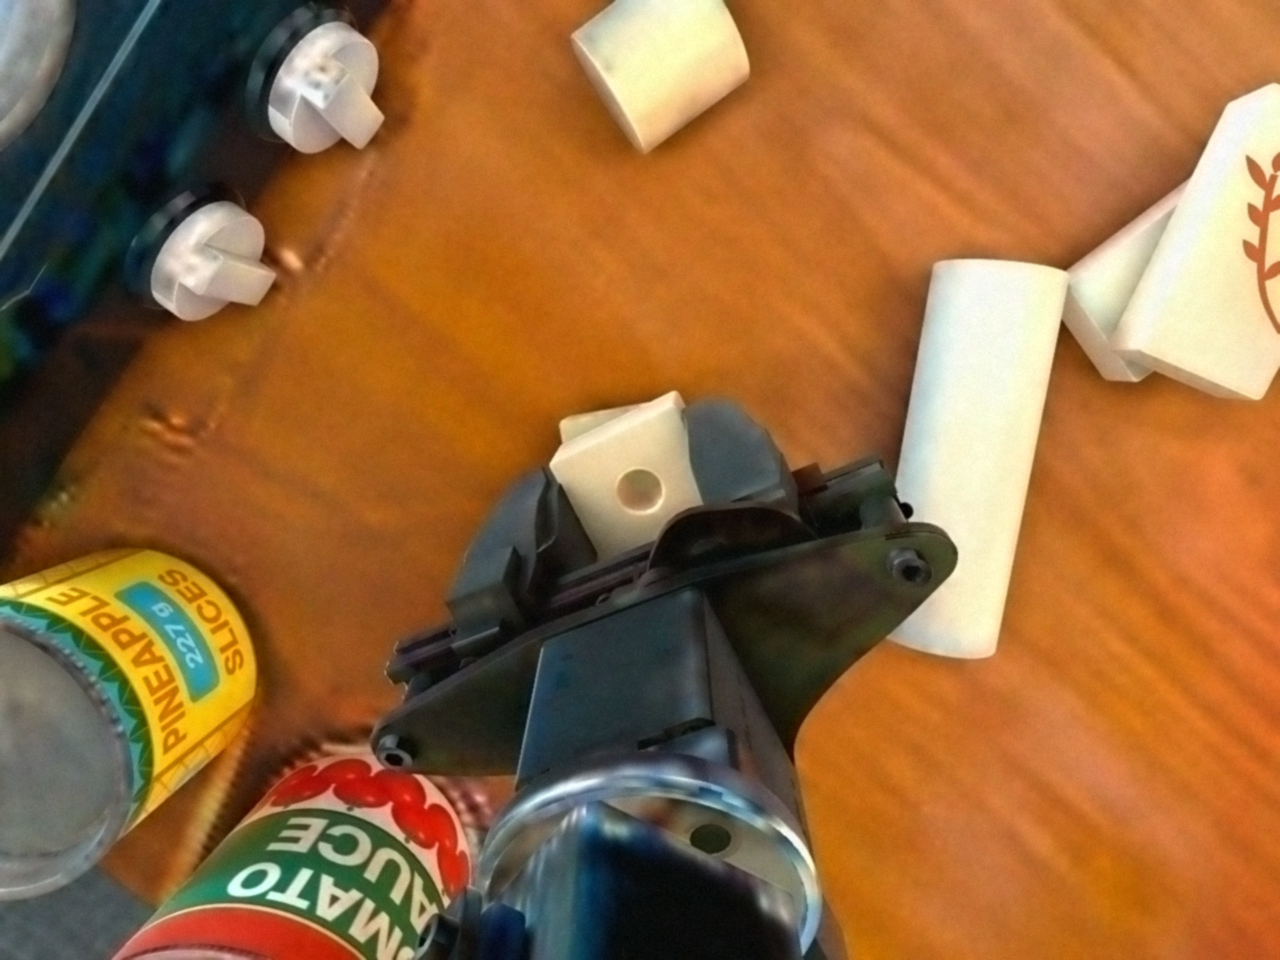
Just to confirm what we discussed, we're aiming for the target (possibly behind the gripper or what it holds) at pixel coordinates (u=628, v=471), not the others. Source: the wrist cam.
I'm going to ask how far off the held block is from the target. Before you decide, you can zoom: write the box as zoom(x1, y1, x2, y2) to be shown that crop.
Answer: zoom(460, 320, 780, 640)
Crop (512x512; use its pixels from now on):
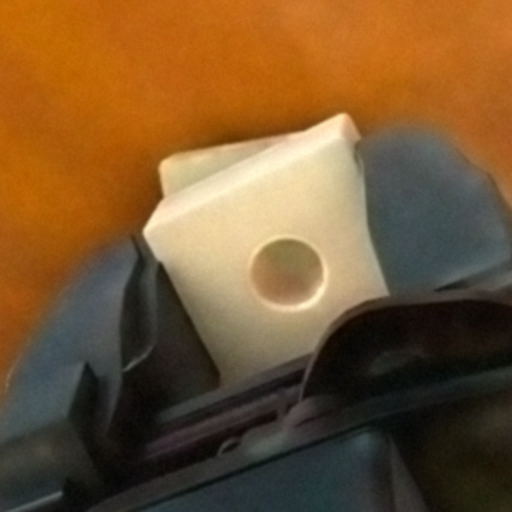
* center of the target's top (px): [269, 242]
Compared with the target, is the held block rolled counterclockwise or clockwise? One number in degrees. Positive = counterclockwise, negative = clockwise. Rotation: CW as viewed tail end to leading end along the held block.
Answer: 17
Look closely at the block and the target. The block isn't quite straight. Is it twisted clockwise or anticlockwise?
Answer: anticlockwise
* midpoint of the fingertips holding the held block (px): [299, 264]
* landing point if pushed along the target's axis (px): [298, 237]
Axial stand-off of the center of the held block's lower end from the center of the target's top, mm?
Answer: Can't tell exactly from nearly end-on: roughly 0 to 20 mm. A side view would help.
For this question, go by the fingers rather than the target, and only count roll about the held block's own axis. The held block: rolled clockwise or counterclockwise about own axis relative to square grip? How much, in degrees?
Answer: counterclockwise, 3 degrees
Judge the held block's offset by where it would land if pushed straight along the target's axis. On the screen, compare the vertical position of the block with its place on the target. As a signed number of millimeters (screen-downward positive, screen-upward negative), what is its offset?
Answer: -0.7 mm
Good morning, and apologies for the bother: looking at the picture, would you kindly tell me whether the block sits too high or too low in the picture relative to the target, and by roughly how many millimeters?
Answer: Too high, by 0.7 mm
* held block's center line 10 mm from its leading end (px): [291, 265]
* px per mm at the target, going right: 6.6
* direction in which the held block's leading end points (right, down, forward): [0.08, -0.32, 0.94]
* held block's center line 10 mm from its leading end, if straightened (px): [294, 252]
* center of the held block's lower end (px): [296, 243]
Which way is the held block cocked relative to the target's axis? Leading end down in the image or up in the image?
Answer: up
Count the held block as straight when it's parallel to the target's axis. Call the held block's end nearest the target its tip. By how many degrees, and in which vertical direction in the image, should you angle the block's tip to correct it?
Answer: 10° down
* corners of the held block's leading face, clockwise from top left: [157, 201], [347, 109], [436, 285], [249, 368]
